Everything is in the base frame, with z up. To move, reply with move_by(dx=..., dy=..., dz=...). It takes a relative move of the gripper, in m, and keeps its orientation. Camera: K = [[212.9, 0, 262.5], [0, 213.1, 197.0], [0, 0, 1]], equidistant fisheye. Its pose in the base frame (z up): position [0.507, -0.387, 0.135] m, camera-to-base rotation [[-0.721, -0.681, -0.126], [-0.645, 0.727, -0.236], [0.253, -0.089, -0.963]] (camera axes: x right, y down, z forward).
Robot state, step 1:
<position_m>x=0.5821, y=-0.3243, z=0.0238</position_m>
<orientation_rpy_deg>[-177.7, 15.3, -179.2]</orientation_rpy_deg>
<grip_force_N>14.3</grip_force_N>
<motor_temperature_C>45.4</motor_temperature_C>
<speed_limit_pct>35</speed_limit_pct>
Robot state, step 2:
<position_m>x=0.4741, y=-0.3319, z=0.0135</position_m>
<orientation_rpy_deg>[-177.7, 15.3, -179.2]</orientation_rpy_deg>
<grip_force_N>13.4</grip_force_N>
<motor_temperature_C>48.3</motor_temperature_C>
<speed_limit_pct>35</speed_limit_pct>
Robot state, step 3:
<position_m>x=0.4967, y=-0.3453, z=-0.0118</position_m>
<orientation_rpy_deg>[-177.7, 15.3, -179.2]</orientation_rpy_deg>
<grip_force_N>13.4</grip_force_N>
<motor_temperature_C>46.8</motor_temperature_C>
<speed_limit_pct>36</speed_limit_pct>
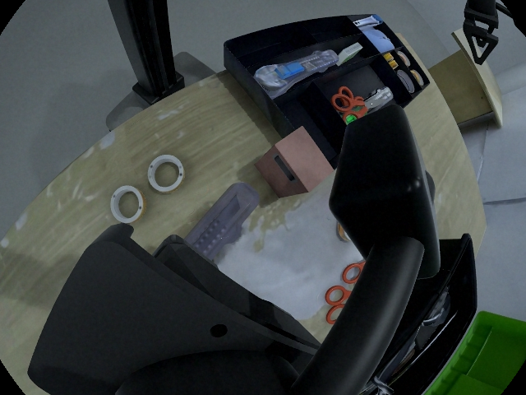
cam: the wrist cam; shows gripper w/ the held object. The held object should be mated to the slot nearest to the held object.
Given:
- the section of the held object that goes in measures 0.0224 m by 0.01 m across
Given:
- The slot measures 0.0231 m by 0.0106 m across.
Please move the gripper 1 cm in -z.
move_by(dx=0.0000, dy=0.0000, dz=-0.0100)
